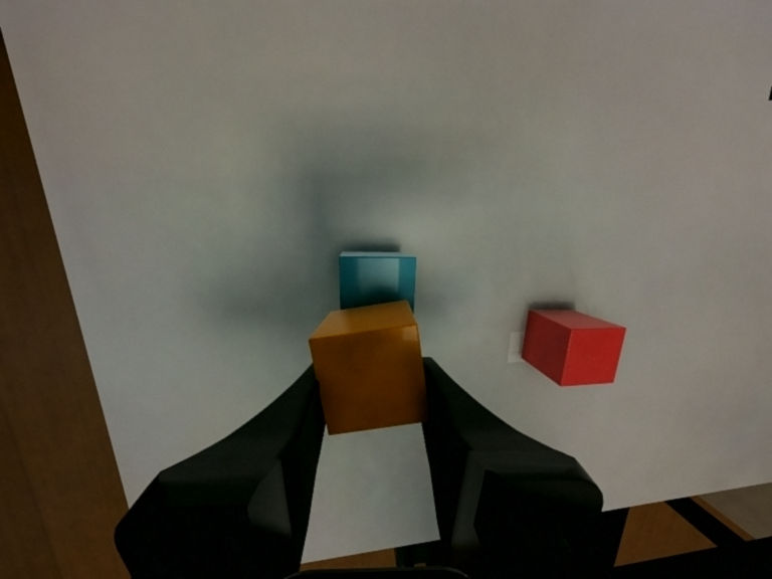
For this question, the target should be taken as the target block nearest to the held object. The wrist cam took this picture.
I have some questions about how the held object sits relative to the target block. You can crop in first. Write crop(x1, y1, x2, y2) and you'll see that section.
crop(270, 220, 530, 480)
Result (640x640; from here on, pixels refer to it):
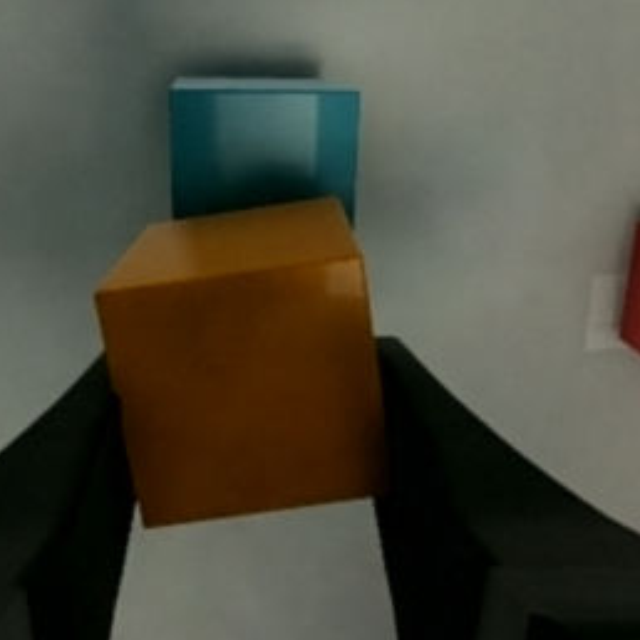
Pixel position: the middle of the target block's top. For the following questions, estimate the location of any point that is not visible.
(265, 183)
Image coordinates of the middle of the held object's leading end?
(257, 299)
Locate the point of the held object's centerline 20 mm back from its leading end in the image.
(253, 340)
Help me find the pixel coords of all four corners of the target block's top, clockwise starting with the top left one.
(167, 87), (362, 89), (354, 269), (171, 274)
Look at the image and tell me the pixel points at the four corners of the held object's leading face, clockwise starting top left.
(147, 222), (337, 194), (361, 372), (180, 397)
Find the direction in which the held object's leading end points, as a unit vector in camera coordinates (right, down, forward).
[-0.01, -0.17, 0.98]
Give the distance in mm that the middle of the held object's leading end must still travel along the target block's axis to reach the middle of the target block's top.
Unclear from nearly end-on: about 0 to 10 mm. A look from the side would help.
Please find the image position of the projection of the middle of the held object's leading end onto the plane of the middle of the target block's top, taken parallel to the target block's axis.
(254, 288)
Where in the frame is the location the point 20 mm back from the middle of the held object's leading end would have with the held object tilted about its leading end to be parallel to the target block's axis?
(267, 343)
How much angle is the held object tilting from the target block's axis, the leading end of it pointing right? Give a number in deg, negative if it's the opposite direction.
7
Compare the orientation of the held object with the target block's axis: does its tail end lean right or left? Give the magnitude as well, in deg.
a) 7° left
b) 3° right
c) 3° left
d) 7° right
a
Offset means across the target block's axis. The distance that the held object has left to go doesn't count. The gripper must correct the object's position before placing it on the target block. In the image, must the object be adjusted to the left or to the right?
To the right
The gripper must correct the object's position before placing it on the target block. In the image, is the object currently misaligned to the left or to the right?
To the left
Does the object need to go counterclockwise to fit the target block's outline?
No
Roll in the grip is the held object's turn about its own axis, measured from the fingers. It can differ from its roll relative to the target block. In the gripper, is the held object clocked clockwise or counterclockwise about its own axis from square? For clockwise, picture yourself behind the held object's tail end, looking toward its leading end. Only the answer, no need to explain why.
counterclockwise
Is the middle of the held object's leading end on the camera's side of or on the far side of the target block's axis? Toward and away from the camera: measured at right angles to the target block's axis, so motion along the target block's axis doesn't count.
far side
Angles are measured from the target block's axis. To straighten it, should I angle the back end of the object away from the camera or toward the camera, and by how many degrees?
Away from the camera, 4 degrees
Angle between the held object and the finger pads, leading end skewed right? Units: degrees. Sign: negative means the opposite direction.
2
